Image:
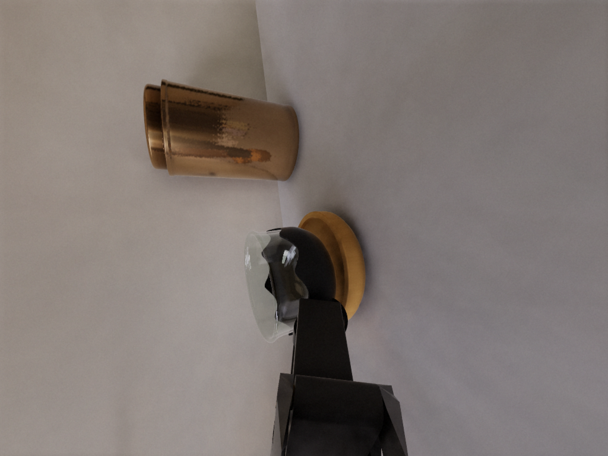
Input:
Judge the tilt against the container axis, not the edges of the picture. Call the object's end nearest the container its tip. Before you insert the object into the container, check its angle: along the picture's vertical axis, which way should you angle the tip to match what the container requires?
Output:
Down

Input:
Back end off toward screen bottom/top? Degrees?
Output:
Toward screen bottom, 4°

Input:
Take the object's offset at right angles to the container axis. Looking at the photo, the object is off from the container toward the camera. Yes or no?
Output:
Yes

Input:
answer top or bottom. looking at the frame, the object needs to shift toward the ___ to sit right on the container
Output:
top

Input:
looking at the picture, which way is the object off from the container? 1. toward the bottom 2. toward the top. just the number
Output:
1

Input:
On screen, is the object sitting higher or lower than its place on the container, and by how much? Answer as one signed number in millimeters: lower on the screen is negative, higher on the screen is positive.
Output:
-3 mm
